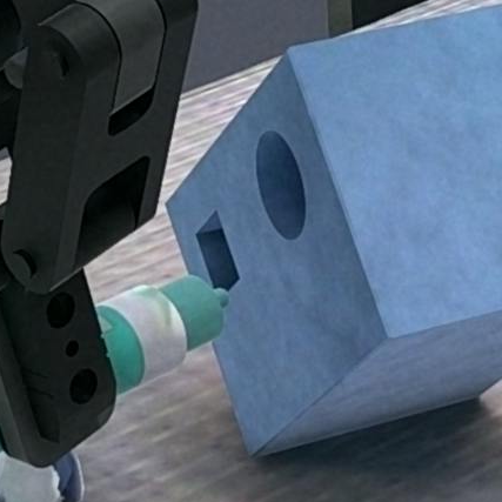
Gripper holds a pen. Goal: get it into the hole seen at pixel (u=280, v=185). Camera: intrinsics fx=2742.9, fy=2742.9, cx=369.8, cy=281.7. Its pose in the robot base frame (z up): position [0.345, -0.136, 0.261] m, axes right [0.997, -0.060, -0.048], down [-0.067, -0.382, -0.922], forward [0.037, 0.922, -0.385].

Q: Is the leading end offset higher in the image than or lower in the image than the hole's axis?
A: Lower
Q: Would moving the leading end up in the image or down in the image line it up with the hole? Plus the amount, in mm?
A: Up, 18.4 mm
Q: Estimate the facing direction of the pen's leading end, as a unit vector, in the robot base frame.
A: [0.71, 0.70, 0.01]
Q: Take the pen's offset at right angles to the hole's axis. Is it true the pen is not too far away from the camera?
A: Yes
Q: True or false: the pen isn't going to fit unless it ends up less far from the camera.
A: False
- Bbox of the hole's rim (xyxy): [255, 130, 305, 240]
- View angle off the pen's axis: 51°
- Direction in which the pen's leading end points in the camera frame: [0.67, -0.32, 0.67]
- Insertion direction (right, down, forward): [0.88, -0.22, 0.41]
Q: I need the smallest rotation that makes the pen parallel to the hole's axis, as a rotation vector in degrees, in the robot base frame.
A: [0, 1, -20]
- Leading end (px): (226, 295)
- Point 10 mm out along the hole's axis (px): (234, 195)
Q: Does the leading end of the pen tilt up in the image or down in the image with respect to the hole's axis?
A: Up
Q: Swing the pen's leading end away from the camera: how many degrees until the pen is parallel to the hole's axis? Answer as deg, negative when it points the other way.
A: -18
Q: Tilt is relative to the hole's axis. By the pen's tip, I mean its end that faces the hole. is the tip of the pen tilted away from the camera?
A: yes
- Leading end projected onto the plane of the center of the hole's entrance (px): (310, 274)
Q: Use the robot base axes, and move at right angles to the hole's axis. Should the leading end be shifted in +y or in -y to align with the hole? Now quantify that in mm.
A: +y, 10.1 mm
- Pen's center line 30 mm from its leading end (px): (112, 348)
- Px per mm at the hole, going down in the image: 5.1
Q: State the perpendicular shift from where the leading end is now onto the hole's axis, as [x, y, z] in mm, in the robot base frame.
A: [-4.6, 10.1, 15.3]
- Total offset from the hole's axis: 18.9 mm
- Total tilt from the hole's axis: 20°
